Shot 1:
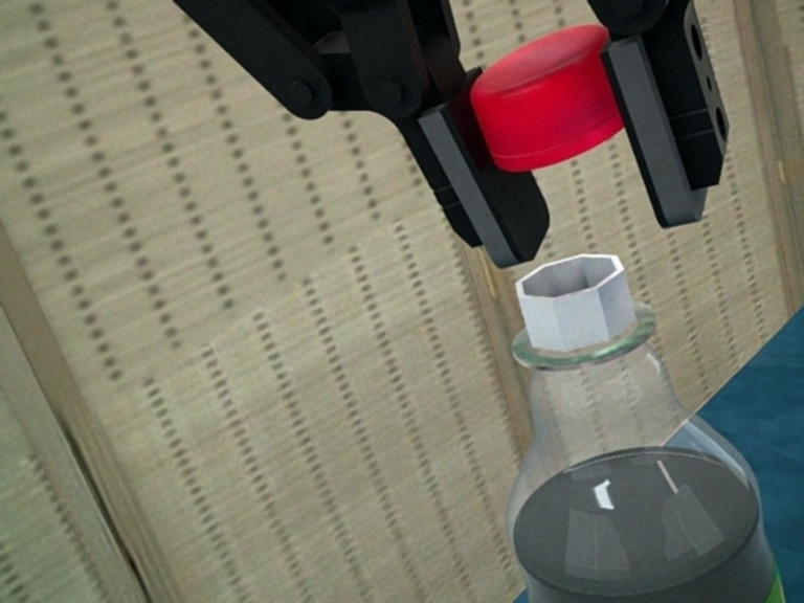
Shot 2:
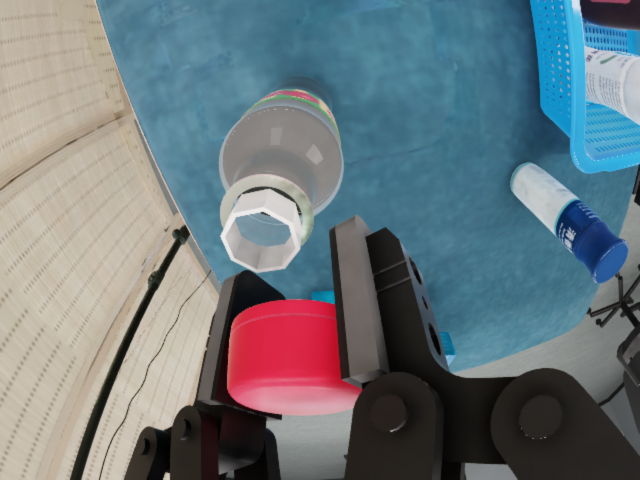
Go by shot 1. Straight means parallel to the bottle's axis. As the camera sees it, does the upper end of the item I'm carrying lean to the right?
No
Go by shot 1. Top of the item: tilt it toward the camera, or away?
Away
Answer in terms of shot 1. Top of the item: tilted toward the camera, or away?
Toward
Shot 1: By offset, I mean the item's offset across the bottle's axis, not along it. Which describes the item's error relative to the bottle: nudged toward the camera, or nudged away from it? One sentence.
It's nudged toward the camera.
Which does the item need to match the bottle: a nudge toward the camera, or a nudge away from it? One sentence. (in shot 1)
It needs a nudge away from the camera.
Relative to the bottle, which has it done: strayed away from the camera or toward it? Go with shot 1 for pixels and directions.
toward
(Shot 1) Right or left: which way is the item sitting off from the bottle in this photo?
right
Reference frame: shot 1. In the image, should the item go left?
Yes
